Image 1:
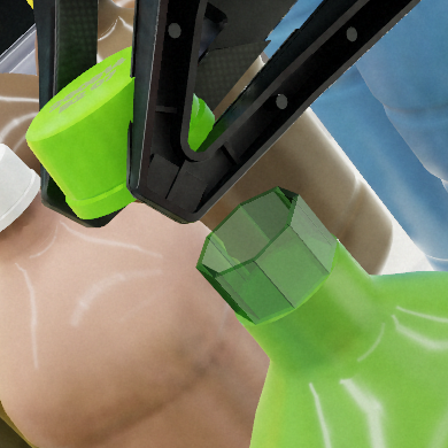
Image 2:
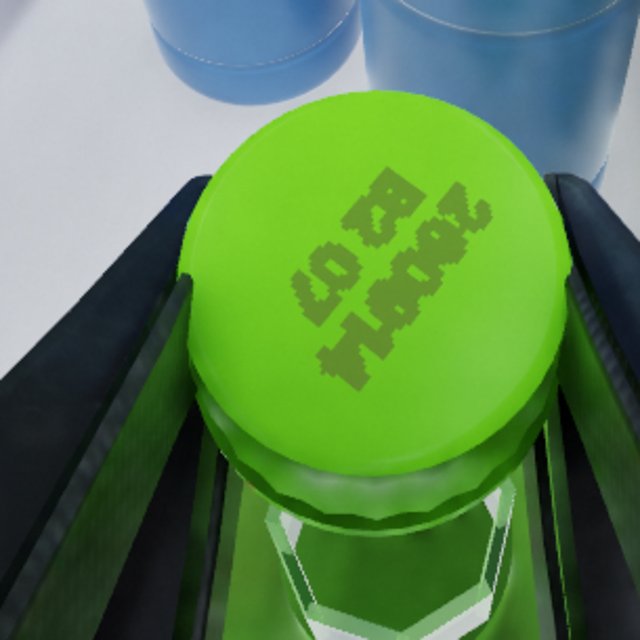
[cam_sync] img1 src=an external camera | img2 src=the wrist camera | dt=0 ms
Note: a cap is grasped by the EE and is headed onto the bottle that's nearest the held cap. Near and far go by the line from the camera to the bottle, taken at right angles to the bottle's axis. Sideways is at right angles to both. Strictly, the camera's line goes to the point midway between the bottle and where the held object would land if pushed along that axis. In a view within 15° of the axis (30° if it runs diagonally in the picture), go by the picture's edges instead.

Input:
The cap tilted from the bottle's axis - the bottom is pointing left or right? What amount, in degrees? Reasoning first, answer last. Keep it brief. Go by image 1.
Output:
Bottom at x=144, y=163
10 mm back along its center line: x=113, y=123
If it were straight, that would be at x=111, y=126
The difference has a component of 3.4 px right
At about 5.31 px/mm, that's 3.4 / 5.31 = 0.6 mm
Its rear end leans asin(0.6 / 10) = 3° that way, so its bottom points left
=> 3 degrees left
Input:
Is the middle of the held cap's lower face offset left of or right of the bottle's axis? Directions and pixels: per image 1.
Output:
Left
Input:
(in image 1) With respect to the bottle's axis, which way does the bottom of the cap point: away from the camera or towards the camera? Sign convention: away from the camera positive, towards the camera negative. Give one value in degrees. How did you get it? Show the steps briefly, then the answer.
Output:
If it were straight, the cap would be seen about 70° from end-on
It's seen about 74° from end-on
Its rear end leans 74 - 70 = 4° away from the camera, so its bottom points towards the camera
=> -4
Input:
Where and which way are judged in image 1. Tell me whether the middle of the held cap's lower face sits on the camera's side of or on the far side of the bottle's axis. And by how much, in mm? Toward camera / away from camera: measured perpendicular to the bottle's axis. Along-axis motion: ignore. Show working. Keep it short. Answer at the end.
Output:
Image 1: bottom at x=144, y=163, bottle at x=246, y=231
Image 2: bottom at x=378, y=332, bottle at x=390, y=503
Let g be the gap along the axis, d the offset away from image 1's camera, and s the offset to the right in image 1
s ≈ -6.6 mm
In image 1 it looks 22.5 mm out along the axis: 0.9 g + 0.43 d + 0.01 s = 22.5
In image 2 it looks 1.0 mm across the axis (right is positive): 0.8 d - 0.59 s = 1.0
Solving: g = 26.8 mm, d = -3.6 mm
=> 3.6 mm to the camera's side
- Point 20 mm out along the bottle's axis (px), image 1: x=187, y=160
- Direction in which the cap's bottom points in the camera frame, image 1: [0.54, 0.75, 0.38]
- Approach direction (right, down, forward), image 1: [0.57, 0.69, 0.45]
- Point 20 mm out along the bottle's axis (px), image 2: x=382, y=443
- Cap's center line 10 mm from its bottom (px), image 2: x=377, y=295
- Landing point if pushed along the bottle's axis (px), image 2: x=390, y=428
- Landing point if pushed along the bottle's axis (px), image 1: x=226, y=258
